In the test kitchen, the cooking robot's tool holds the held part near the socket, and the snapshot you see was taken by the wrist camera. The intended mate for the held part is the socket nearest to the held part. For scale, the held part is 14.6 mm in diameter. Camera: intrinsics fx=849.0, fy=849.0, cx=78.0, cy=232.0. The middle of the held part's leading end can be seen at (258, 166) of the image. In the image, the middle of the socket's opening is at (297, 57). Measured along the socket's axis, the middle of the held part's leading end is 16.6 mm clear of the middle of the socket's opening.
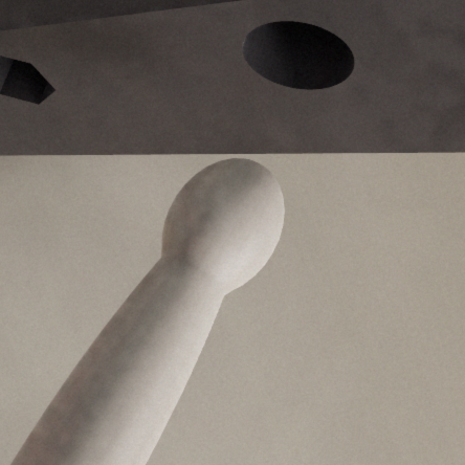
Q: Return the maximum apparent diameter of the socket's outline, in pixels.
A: 113 px

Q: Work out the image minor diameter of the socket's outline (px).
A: 66 px

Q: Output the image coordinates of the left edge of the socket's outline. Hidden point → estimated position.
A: (242, 44)

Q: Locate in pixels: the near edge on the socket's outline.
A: (306, 23)

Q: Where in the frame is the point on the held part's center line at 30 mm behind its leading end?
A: (143, 356)

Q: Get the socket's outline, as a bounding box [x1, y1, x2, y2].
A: [242, 21, 354, 89]

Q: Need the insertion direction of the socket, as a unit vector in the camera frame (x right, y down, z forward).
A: [0.31, -0.89, 0.34]

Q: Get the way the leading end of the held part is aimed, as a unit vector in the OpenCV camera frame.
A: [0.53, -0.82, 0.22]

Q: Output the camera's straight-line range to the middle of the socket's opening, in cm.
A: 12.4 cm

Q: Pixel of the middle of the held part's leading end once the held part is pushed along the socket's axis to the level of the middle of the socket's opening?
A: (287, 65)

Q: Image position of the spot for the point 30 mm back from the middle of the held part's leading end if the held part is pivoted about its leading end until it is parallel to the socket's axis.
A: (199, 377)

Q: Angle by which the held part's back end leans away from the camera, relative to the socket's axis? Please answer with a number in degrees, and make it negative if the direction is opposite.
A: 4

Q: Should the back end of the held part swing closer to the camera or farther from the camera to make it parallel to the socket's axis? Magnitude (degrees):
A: closer, 4°

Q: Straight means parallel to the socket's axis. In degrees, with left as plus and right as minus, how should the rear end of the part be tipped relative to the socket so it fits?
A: -14°

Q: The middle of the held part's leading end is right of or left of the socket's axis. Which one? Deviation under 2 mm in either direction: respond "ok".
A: ok

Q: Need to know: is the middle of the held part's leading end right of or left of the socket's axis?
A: left

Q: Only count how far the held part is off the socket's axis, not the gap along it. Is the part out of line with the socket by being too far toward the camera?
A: No

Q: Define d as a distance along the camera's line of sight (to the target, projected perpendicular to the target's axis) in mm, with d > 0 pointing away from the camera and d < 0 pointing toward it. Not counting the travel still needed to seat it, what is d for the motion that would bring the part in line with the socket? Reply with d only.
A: -2.5
